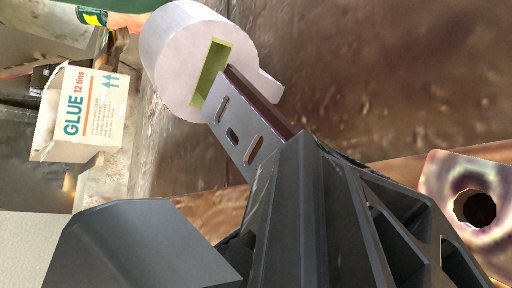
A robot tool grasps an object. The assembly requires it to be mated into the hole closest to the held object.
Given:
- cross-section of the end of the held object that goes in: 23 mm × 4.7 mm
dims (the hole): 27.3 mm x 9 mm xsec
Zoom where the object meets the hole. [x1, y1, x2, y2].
[160, 0, 350, 190]
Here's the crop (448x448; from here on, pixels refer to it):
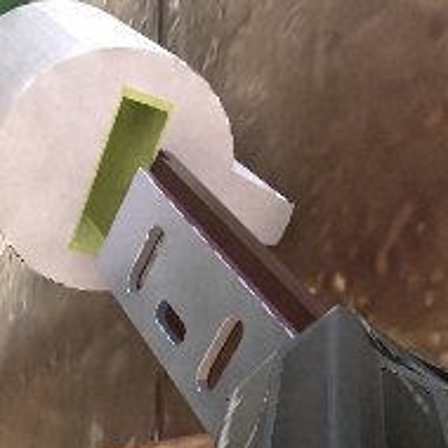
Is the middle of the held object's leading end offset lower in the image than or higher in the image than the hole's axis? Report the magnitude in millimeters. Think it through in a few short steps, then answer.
Leading end at [131, 210], hole at [119, 178]
Gap along the axis ≈ 10.4 mm
Pushed straight in, it lands at [111, 187]
Its miss has a component of 8.3 px down in the image
Scale that way ≈ 5.32 px/mm
Offset = 8.3 / 5.32 = 1.6 mm
So: Lower, 1.6 mm
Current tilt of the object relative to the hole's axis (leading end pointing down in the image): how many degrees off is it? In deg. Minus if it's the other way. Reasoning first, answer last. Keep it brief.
Leading end at [131, 210]
30 mm back along its center line: [213, 309]
If it were straight, that would be at [203, 292]
The difference has a component of 19.8 px down in the image
At about 6.09 px/mm, that's 19.8 / 6.09 = 3.3 mm
Its rear end leans asin(3.3 / 30) = 6° that way, so its leading end points up in the image
So: -6
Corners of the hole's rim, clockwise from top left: [123, 96], [169, 112], [115, 252], [71, 241]
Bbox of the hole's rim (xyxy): [71, 96, 169, 252]
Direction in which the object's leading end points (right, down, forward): [-0.47, -0.58, 0.67]
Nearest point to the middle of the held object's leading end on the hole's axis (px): [139, 200]
